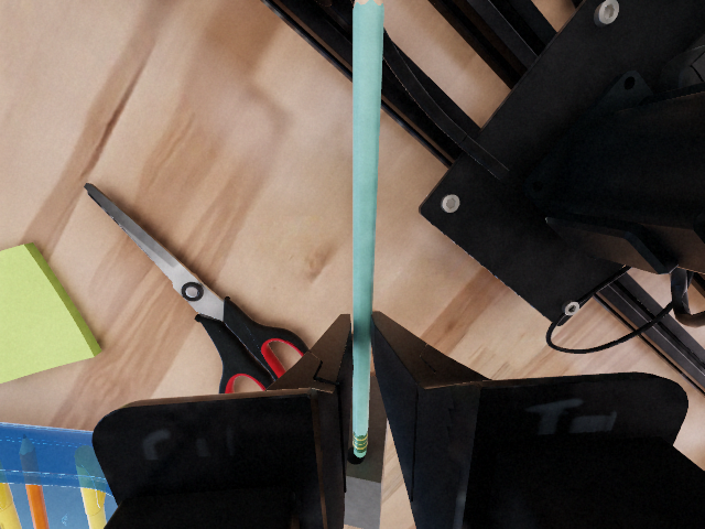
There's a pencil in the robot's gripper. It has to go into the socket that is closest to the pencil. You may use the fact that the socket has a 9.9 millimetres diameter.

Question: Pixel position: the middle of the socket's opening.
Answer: [355, 455]
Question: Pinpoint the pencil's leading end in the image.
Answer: [360, 452]
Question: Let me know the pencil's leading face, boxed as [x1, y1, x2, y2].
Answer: [353, 445, 366, 458]
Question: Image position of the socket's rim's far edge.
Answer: [355, 446]
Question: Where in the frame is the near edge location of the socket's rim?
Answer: [355, 464]
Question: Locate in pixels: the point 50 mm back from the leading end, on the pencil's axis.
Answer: [361, 384]
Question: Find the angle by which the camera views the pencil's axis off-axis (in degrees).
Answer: 29 degrees
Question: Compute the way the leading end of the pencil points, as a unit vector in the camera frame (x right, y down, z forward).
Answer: [0.00, 0.90, 0.44]
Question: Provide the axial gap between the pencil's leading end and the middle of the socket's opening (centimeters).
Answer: 0.28 cm
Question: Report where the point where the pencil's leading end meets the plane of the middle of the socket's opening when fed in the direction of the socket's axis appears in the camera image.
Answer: [359, 456]
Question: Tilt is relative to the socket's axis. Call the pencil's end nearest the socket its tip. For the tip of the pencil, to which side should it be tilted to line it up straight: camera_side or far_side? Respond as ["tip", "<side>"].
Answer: ["tip", "camera_side"]
